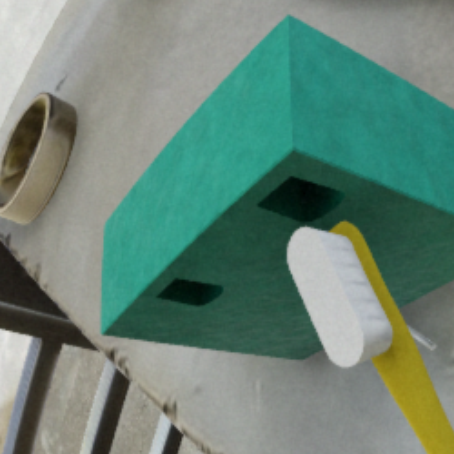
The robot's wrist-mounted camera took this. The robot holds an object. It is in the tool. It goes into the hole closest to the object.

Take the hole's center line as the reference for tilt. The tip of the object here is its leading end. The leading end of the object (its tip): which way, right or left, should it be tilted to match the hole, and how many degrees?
Right, 16°
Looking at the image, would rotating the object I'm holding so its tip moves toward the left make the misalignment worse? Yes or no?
Yes
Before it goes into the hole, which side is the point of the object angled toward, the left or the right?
It's angled toward the left.
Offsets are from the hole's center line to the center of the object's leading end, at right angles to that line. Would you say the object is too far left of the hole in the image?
No
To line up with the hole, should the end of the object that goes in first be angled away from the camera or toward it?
away
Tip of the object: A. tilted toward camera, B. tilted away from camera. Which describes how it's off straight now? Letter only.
A
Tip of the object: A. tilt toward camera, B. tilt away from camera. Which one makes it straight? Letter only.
B
